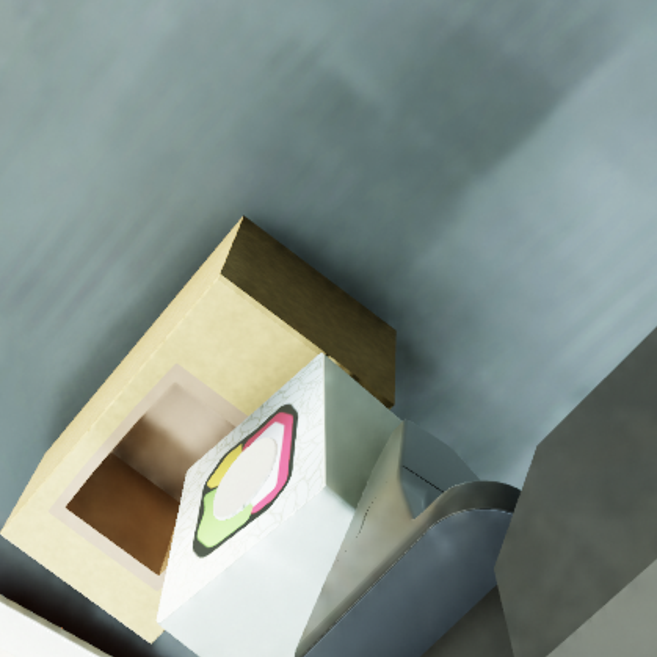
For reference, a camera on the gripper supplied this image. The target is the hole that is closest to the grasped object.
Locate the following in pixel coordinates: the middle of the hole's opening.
(166, 482)

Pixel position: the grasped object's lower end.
(294, 447)

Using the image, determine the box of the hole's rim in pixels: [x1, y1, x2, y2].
[62, 380, 277, 577]

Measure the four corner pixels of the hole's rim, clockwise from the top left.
(172, 380), (277, 457), (160, 577), (62, 506)

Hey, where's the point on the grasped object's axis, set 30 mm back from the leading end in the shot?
(289, 565)

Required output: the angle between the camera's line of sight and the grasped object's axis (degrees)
36°

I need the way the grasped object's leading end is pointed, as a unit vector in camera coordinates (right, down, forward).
[0.10, -0.32, 0.94]

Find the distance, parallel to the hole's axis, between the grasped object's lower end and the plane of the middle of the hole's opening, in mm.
3.5 mm

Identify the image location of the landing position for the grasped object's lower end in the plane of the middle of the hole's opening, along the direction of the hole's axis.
(296, 436)

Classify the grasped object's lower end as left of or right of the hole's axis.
right

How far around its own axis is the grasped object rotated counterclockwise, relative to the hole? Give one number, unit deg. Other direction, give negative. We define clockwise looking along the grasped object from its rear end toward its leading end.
-6

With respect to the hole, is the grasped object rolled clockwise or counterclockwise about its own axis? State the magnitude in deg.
clockwise, 6°

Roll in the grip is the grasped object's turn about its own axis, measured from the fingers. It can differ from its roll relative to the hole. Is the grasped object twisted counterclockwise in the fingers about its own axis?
no

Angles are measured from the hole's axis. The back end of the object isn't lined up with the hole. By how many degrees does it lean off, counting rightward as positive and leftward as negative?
+5°

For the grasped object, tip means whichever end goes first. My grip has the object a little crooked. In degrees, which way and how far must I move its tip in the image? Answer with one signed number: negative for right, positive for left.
-5°

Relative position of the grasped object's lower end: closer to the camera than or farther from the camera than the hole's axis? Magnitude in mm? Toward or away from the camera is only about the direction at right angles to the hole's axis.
closer, 19.9 mm

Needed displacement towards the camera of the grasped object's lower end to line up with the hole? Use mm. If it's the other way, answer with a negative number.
-19.9
